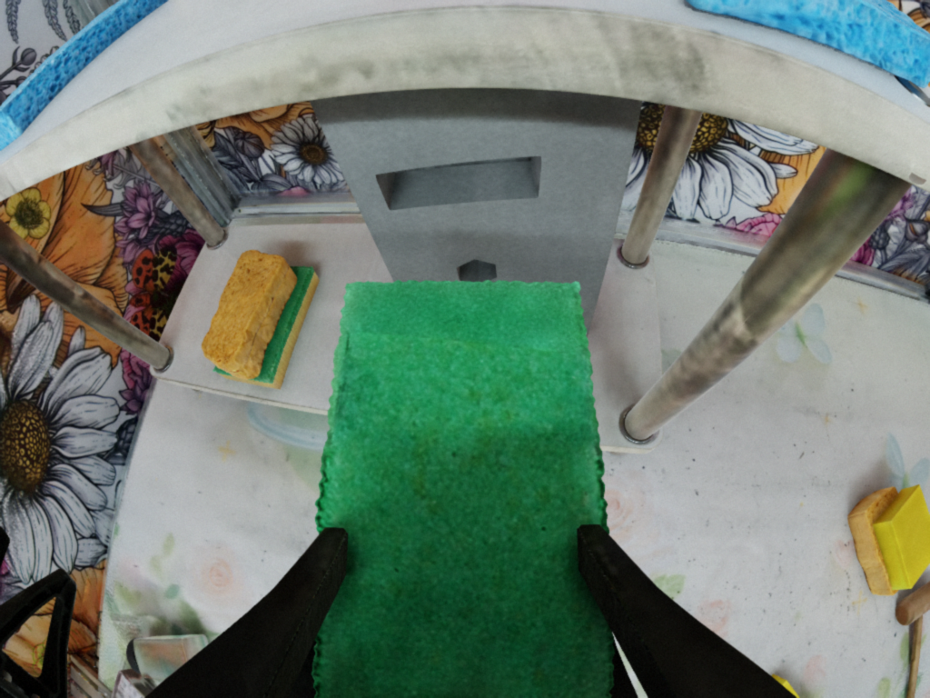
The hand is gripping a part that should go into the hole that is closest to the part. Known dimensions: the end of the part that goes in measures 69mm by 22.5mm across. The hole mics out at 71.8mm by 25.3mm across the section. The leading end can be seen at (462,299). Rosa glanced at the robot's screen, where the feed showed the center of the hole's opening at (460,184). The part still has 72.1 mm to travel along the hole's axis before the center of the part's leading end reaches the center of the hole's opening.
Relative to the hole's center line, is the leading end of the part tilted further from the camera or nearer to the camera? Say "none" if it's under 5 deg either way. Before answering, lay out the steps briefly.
Leading end at (462,299)
50 mm back along its center line: (461,462)
If it were straight, that would be at (464,463)
The difference has a component of 1.1 px nearer to the camera
At about 0.65 px/mm, that's 1.1 / 0.65 = 1.7 mm
Its back end leans asin(1.7 / 50) = 2° that way, so its leading end points further from the camera
Final answer: none
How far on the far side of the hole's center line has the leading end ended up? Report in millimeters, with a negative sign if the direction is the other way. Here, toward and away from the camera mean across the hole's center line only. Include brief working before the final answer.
Leading end at (462,299), hole at (460,184)
Gap along the axis ≈ 72.1 mm
Pushed straight in, it lands at (459,152)
Its miss has a component of 32.0 px nearer to the camera
Scale that way ≈ 1.74 px/mm
Offset = 32.0 / 1.74 = 18.4 mm
Final answer: -18.4
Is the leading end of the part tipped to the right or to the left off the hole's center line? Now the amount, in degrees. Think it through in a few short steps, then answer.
Leading end at (462,299)
50 mm back along its center line: (461,462)
If it were straight, that would be at (464,463)
The difference has a component of 3.3 px to the left
At about 3.84 px/mm, that's 3.3 / 3.84 = 0.9 mm
Its back end leans asin(0.9 / 50) = 1° that way, so its leading end points to the right
Final answer: 1 deg right
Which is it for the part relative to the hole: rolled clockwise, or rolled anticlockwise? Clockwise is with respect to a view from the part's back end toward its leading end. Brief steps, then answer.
Across its leading end, its midline runs from (353,300) to (570,300)
Matched to the hole, that would run from (357,308) to (572,292)
So it's rolled about 7° clockwise
Final answer: Clockwise
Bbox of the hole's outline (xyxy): [374, 156, 541, 213]
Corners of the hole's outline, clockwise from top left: (374,174), (541,156), (540,197), (389,213)
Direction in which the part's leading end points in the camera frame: [0.00, -0.89, 0.46]
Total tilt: 2 deg
